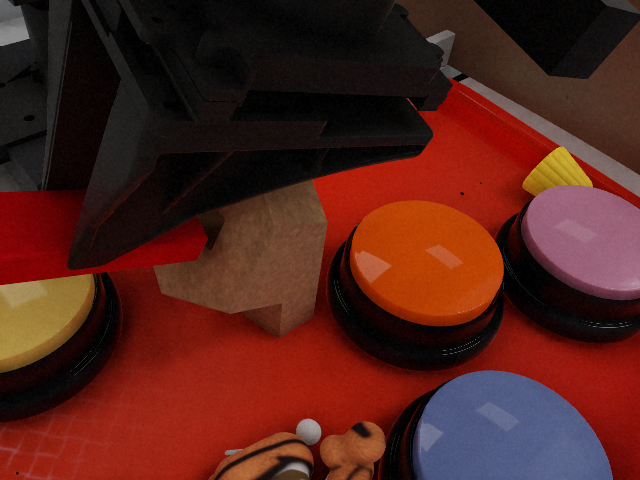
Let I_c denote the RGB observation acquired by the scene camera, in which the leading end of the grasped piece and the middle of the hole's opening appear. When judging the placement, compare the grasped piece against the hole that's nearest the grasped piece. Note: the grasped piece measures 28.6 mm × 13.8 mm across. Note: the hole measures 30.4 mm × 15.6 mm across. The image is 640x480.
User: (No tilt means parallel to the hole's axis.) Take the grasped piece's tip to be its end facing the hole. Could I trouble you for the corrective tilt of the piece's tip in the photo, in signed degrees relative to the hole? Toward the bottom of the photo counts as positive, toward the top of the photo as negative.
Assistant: +2°
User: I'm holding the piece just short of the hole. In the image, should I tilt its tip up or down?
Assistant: Down
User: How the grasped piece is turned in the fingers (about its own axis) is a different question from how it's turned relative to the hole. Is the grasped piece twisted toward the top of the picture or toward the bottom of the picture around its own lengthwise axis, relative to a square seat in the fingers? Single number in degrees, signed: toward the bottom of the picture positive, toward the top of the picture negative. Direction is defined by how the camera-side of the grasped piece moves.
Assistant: -1
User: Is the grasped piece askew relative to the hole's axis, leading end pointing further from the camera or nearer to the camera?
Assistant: Nearer
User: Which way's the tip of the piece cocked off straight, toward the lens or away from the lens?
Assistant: Toward
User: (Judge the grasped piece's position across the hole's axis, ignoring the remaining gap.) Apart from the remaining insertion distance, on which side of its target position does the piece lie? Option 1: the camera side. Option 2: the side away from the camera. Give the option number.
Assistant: 1
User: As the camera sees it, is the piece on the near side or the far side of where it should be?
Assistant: the near side
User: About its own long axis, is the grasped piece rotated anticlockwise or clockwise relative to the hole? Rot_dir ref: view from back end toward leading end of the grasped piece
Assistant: Clockwise
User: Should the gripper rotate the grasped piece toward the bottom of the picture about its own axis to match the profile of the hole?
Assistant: No
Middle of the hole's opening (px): [196, 213]
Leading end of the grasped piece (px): [189, 222]
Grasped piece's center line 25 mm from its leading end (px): [128, 227]
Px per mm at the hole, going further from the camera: 1.6
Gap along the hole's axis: 5.6 mm
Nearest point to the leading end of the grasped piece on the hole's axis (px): [185, 213]
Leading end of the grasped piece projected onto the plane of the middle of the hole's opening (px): [200, 222]
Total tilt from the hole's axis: 11 degrees
